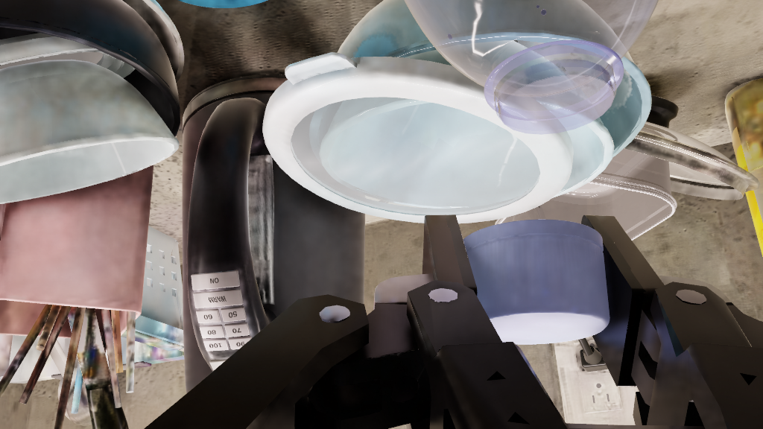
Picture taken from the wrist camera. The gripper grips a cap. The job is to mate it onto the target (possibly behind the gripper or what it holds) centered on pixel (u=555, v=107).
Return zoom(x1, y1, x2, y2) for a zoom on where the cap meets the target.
zoom(320, 0, 730, 410)
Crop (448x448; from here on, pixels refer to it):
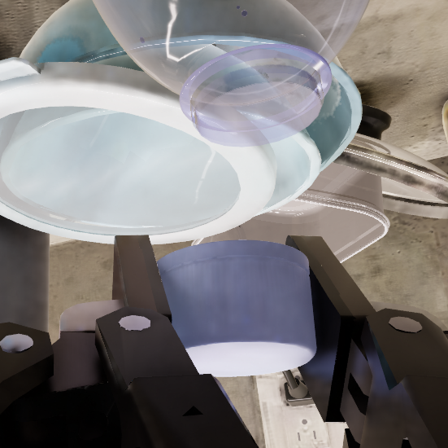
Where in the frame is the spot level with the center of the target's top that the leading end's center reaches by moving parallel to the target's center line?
(210, 135)
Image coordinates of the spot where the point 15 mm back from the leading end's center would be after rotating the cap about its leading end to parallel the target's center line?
(238, 342)
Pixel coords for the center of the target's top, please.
(257, 117)
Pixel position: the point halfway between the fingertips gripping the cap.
(212, 277)
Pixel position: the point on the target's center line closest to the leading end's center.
(280, 253)
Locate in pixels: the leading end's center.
(228, 267)
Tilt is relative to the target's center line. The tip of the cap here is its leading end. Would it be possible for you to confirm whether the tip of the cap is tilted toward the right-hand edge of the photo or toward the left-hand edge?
It is tilted toward the right-hand edge.
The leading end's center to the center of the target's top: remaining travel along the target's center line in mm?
30 mm
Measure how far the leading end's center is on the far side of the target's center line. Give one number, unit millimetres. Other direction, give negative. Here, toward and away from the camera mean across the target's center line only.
4
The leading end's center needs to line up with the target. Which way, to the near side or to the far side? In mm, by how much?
Near side, 4 mm
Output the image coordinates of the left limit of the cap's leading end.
(151, 274)
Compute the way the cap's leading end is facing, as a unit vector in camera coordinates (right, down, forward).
[0.00, -0.93, 0.38]
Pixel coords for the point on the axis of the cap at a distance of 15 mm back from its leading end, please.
(234, 342)
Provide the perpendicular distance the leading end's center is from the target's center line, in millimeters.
11 mm
